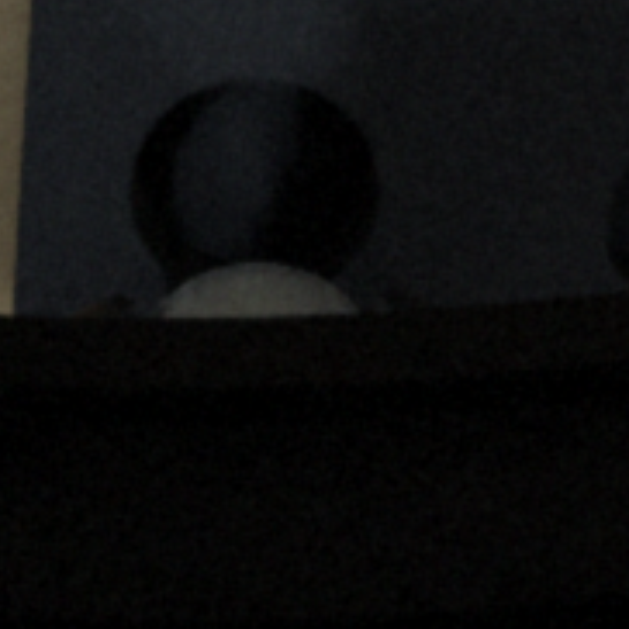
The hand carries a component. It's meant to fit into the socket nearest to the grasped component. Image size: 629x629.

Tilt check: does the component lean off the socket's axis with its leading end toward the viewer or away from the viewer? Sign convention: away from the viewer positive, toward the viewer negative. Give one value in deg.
11

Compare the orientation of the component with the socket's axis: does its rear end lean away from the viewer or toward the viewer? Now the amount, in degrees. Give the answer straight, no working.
Toward, 11 deg

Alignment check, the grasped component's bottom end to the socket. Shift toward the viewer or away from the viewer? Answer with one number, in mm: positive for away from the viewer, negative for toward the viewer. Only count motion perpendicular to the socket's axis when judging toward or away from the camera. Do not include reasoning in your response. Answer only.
-22

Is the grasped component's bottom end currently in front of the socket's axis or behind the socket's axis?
Behind

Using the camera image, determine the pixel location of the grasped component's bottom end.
[256, 375]

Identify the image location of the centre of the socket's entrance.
[254, 194]

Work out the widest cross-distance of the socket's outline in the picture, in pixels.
249 px

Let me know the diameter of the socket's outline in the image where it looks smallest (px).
224 px

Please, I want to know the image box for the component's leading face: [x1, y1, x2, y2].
[134, 262, 377, 481]

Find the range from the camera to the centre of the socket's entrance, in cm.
17.8 cm

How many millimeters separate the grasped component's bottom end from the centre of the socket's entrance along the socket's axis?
11 mm

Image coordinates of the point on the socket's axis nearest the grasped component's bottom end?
[254, 225]

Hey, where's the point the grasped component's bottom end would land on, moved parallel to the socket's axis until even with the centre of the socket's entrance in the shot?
[255, 338]
